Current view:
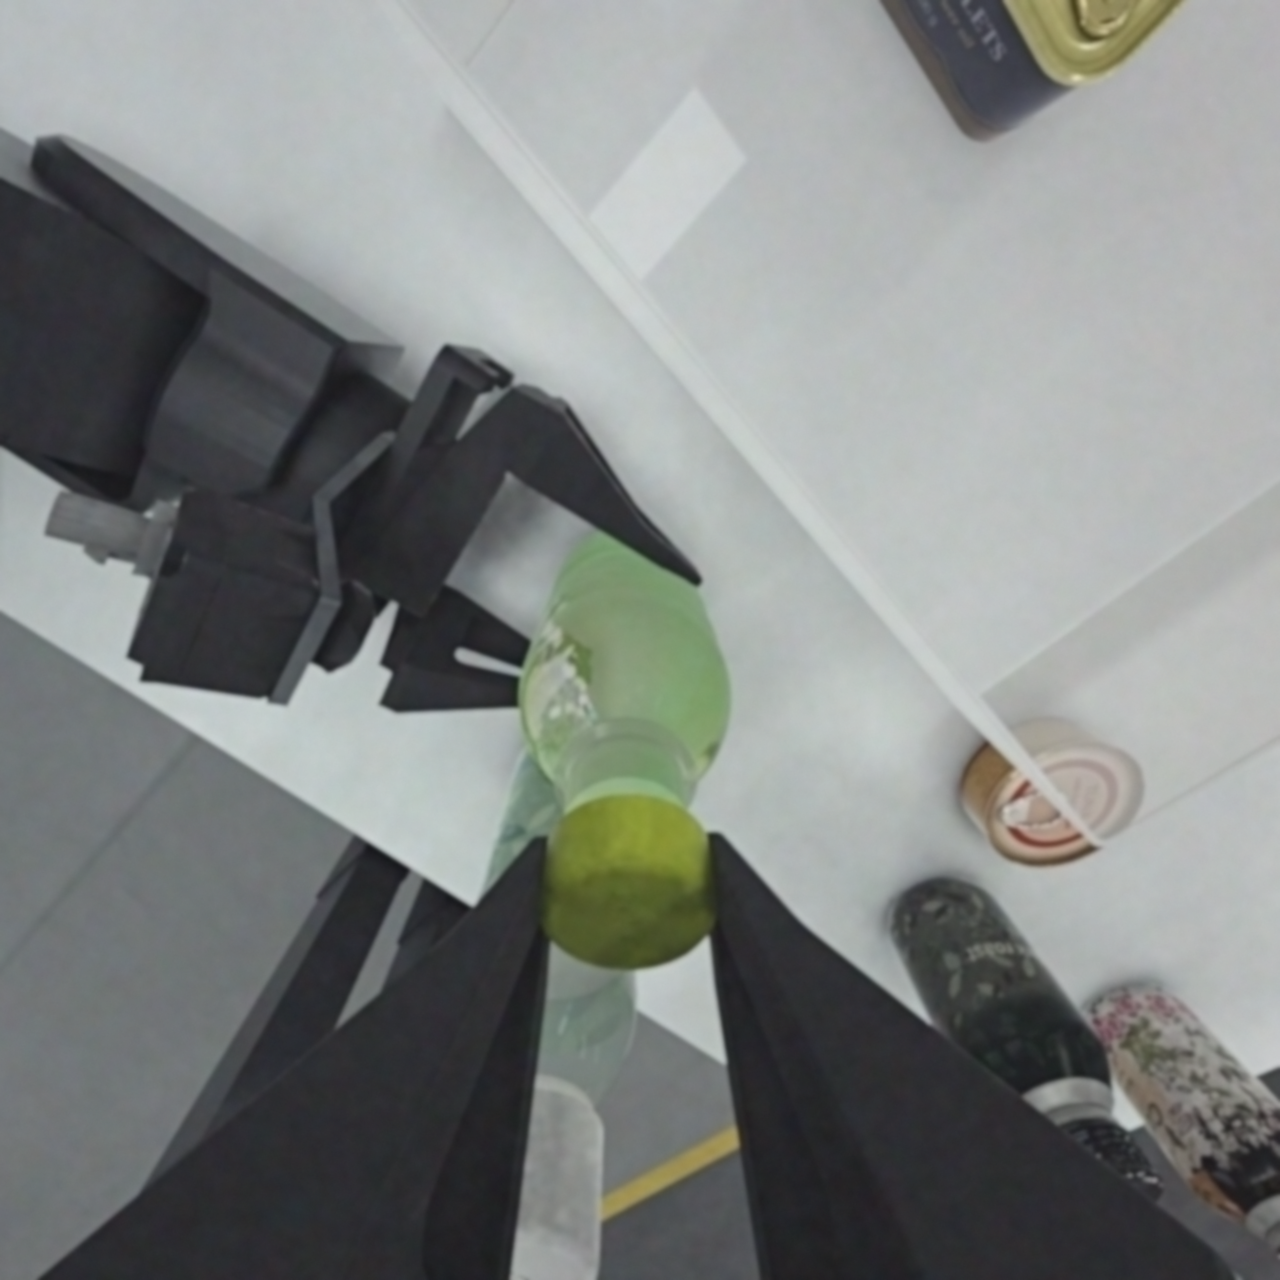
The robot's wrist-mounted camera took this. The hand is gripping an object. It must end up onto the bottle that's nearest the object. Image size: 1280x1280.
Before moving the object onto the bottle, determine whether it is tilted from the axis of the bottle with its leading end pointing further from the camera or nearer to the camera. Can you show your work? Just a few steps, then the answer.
If it were straight, the object would be seen about 44° from end-on
It's seen about 50° from end-on
Its tail end leans 50 - 44 = 6° further from the camera, so its leading end points nearer to the camera
Final answer: Nearer
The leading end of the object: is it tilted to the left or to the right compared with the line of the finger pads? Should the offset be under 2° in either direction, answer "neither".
neither
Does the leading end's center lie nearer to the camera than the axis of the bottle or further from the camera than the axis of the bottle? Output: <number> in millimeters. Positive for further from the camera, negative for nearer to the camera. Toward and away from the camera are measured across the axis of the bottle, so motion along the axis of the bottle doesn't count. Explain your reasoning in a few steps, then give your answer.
Leading end at (628, 853), bottle at (626, 830)
Gap along the axis ≈ 8.2 mm
Pushed straight on, it lands at (627, 823)
Its miss has a component of 6.8 px nearer to the camera
Scale that way ≈ 3.95 px/mm
Offset = 6.8 / 3.95 = 1.7 mm
Final answer: -1.7
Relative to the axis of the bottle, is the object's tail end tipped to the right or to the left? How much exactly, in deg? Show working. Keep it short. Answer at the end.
Leading end at (628, 853)
10 mm back along its center line: (628, 901)
If it were straight, that would be at (629, 897)
The difference has a component of 1.0 px to the left
At about 5.88 px/mm, that's 1.0 / 5.88 = 0.2 mm
Its tail end leans asin(0.2 / 10) = 1° that way, so its leading end points to the right
Final answer: 1° left
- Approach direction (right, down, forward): [-0.03, -0.39, 0.92]
